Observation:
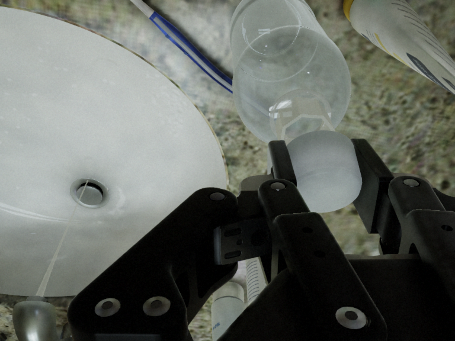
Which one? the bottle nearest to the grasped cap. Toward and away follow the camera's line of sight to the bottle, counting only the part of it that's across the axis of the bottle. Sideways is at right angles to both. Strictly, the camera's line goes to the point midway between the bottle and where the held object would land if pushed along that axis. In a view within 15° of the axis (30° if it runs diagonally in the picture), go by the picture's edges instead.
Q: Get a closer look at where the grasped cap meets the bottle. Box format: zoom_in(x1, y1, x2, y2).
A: zoom_in(280, 100, 410, 230)
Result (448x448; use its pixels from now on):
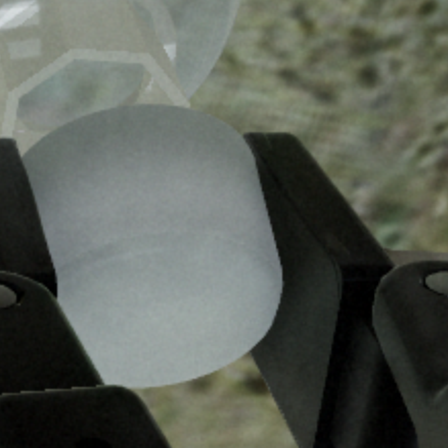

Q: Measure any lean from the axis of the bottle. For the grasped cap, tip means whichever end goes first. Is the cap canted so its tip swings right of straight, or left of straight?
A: Right

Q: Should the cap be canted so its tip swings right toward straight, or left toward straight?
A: Left

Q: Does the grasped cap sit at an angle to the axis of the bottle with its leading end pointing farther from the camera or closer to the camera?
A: closer

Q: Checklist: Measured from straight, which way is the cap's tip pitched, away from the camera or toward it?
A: The tip is pitched 14° toward the camera.

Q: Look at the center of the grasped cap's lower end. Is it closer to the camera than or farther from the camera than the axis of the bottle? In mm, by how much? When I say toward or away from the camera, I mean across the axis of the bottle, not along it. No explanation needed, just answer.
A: farther, 2.9 mm

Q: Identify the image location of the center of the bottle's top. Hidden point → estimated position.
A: [92, 132]

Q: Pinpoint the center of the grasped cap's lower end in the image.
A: [127, 191]

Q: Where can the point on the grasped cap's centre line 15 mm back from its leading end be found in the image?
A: [147, 292]

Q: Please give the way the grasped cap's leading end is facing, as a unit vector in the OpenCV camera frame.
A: [0.00, -0.77, 0.64]

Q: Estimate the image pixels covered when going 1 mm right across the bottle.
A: 8.4

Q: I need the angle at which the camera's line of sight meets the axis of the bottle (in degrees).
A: 33°

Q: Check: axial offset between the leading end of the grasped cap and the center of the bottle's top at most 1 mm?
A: no

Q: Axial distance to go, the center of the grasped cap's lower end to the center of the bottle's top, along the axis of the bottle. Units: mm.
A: 10.0 mm

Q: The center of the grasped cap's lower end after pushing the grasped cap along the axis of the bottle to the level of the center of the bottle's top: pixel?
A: [113, 146]

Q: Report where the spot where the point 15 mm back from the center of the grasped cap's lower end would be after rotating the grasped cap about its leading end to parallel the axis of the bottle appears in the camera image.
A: [153, 267]
